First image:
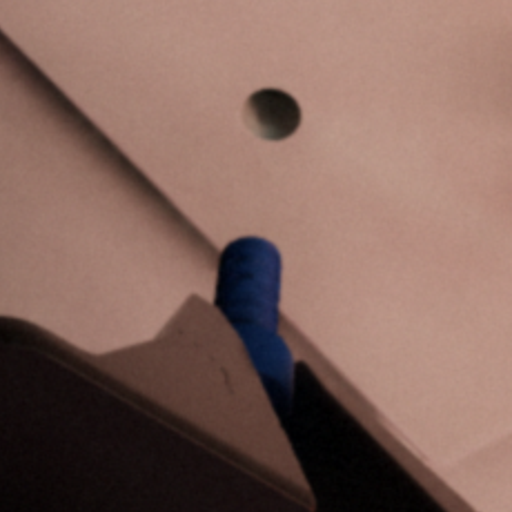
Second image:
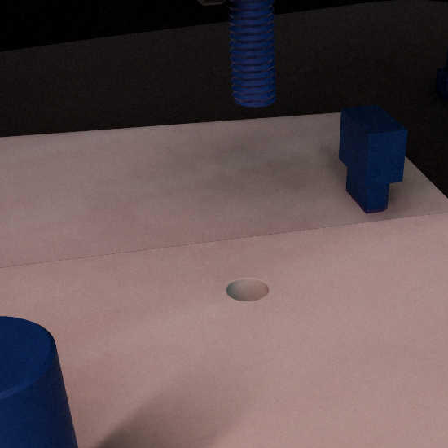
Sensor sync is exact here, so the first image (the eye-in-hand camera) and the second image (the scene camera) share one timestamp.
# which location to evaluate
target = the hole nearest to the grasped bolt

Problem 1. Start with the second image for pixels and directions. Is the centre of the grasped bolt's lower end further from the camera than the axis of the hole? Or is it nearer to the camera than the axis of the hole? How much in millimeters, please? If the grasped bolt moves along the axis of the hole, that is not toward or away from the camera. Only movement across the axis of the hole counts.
1.1 mm nearer
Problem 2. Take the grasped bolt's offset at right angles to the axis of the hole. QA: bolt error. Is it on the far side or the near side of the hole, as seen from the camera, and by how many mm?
Near side, 1.1 mm
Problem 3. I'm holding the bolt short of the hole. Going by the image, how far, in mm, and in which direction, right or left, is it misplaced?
2.3 mm, right
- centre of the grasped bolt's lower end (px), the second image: (254, 99)
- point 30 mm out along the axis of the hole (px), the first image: (257, 224)
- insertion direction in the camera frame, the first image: [0.05, -0.57, 0.82]
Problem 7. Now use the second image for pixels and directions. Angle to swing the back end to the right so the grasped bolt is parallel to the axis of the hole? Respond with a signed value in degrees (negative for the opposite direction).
1
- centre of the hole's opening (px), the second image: (247, 289)
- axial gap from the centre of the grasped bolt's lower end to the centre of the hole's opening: 42.4 mm
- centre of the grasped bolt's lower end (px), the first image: (250, 261)
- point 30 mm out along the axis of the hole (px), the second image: (243, 159)
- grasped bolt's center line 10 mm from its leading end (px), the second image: (252, 43)
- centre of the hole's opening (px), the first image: (270, 115)
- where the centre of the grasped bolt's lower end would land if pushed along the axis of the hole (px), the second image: (258, 291)
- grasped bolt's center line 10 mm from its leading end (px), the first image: (246, 308)
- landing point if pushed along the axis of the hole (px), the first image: (270, 100)
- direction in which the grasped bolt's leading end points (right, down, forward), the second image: [-0.04, 0.81, 0.58]
